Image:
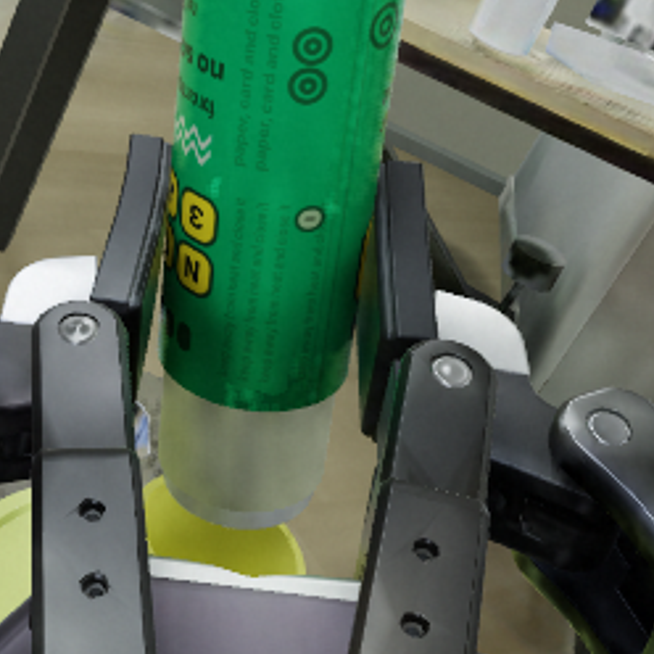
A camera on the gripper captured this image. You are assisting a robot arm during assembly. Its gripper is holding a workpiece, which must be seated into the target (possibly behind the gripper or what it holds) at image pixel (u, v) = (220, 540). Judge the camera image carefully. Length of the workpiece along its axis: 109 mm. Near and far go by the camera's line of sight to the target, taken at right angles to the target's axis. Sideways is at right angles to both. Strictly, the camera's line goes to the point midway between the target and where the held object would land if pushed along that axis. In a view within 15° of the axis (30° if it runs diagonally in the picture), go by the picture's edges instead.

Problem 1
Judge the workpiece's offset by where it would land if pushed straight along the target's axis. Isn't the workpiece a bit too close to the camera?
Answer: No

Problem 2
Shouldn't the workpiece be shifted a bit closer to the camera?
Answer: Yes

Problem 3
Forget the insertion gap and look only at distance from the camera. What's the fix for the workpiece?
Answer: Move it toward the camera.

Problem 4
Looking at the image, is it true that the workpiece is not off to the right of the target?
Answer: Yes

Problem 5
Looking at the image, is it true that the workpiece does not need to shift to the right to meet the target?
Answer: No

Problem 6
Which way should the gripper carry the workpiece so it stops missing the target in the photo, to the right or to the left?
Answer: It should carry it to the right.

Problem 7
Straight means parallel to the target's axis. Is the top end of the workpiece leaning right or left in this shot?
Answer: Left.

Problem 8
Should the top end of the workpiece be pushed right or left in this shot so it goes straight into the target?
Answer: Right.
